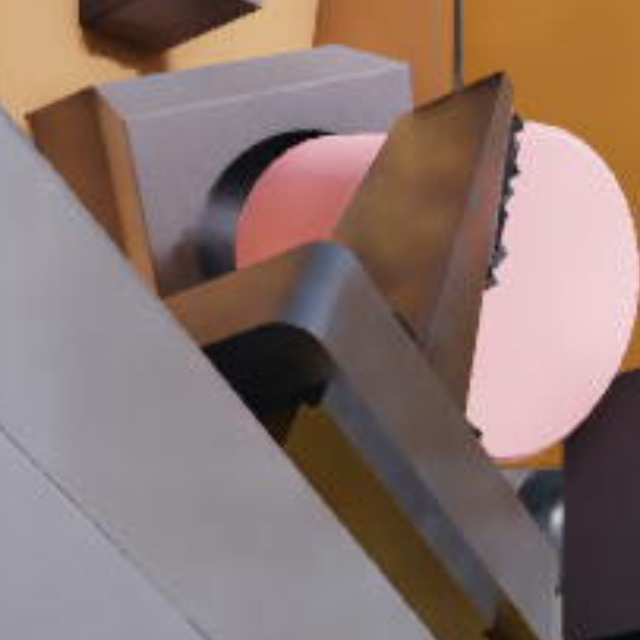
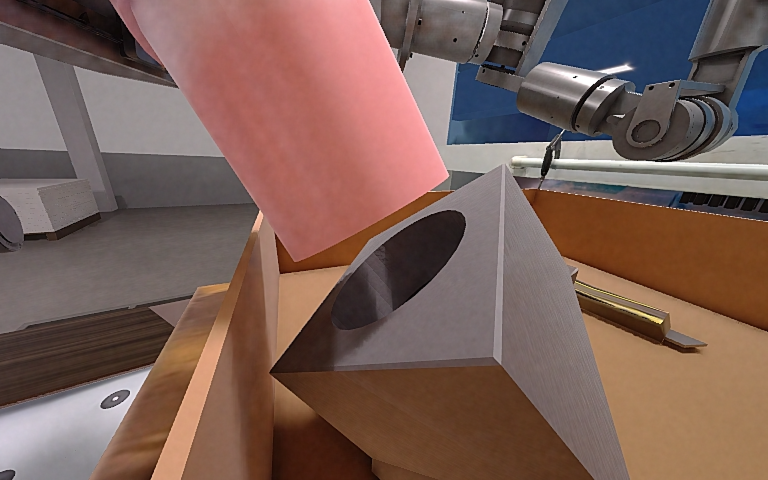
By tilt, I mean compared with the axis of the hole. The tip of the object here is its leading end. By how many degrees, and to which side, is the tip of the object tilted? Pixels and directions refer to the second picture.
10.7° to the left
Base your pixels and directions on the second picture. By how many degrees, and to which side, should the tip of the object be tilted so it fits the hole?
10.7° to the right
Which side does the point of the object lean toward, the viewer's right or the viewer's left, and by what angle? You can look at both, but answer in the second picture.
The viewer's left, 10.7°
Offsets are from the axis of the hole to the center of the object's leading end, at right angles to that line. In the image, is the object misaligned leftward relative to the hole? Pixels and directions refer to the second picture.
No
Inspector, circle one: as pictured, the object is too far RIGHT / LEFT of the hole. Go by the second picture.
Right
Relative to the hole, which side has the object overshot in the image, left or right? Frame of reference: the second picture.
Right
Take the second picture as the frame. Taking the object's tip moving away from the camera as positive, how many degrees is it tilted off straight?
-4.3°
